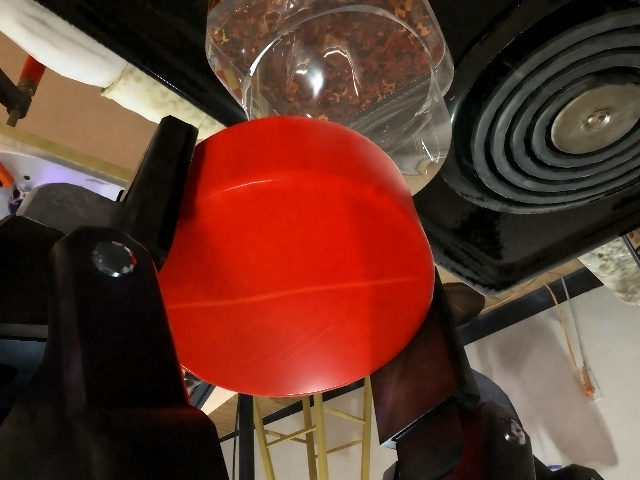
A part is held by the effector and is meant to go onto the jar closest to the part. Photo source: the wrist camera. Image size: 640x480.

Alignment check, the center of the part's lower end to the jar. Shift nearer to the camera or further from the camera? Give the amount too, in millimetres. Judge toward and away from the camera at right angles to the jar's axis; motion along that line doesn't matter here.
further, 2.7 mm
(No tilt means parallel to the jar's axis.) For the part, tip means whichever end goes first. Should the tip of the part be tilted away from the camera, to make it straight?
No
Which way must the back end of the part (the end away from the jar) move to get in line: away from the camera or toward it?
Away from the camera
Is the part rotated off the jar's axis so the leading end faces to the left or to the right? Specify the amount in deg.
left, 2°
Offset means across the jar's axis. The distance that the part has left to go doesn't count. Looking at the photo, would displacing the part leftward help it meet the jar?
No
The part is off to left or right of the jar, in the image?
Left
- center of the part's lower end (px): (285, 236)
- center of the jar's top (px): (351, 154)
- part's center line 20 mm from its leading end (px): (290, 299)
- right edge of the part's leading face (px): (413, 216)
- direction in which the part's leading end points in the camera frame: [-0.10, -0.60, 0.80]
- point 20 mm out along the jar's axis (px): (363, 215)
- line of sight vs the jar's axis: 44°
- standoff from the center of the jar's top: 24.8 mm
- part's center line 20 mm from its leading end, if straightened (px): (292, 316)
